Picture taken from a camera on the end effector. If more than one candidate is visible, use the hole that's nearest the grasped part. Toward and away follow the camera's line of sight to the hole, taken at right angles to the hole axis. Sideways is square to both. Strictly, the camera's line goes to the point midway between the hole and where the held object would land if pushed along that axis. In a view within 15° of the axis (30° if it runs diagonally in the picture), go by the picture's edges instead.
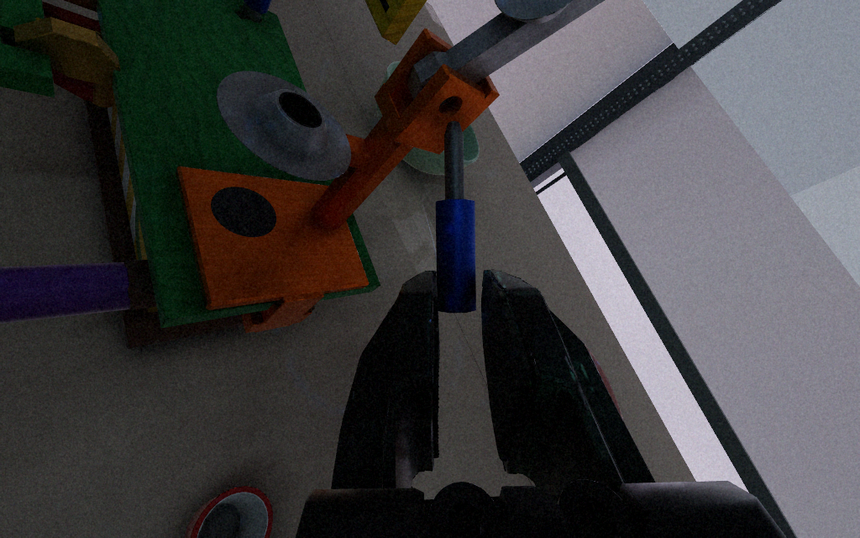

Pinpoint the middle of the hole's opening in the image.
(449, 106)

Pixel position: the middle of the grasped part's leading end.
(453, 122)

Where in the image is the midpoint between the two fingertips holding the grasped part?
(454, 275)

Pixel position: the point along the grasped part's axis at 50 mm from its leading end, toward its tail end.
(455, 283)

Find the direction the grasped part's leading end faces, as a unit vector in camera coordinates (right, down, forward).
[-0.02, -1.00, -0.04]

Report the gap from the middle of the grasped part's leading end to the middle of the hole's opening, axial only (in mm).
3.0 mm

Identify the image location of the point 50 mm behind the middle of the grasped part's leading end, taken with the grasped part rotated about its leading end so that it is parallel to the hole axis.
(523, 267)

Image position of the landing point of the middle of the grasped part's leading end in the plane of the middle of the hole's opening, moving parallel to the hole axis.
(449, 115)

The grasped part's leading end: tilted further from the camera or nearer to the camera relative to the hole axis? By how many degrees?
nearer, 9 deg

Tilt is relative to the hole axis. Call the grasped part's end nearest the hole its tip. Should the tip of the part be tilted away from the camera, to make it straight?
Yes

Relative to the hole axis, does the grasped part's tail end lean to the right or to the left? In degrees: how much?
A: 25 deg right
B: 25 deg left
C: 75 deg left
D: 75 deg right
B

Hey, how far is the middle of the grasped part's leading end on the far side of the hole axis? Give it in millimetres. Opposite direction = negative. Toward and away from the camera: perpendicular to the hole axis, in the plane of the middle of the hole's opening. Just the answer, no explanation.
+3.6

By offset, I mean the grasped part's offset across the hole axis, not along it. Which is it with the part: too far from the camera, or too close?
Too far from the camera, 3.6 mm.

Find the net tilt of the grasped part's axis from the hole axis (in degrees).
26 deg
